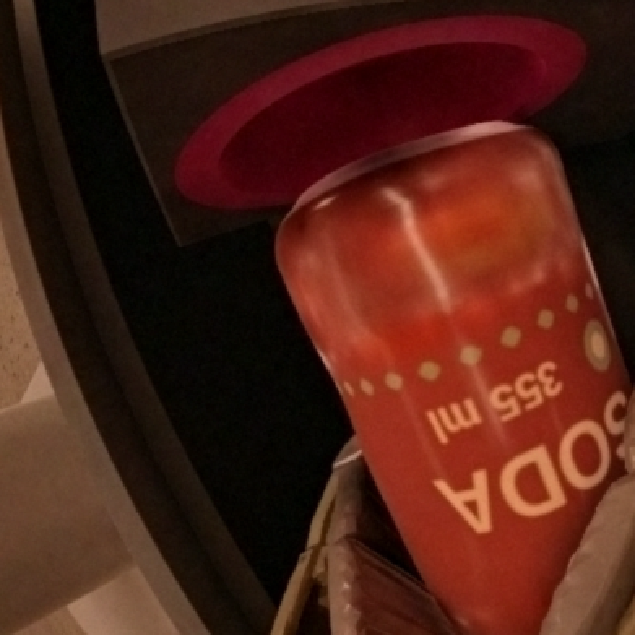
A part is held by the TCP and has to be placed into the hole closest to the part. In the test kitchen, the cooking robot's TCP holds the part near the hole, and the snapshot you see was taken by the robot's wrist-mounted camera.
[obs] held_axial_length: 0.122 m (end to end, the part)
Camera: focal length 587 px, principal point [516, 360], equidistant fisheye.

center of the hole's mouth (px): [384, 127]
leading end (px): [401, 165]
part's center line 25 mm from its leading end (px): [441, 268]
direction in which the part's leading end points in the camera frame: [-0.35, -0.92, -0.19]
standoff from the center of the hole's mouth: 4.4 mm
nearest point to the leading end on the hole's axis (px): [390, 147]
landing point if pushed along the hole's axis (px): [396, 147]

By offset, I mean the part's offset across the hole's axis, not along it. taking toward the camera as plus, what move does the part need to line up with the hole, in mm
+16.0 mm

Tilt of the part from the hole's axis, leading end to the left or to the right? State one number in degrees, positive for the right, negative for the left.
-3

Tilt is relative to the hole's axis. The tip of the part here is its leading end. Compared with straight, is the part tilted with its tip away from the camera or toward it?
It's tilted with its tip toward the camera.
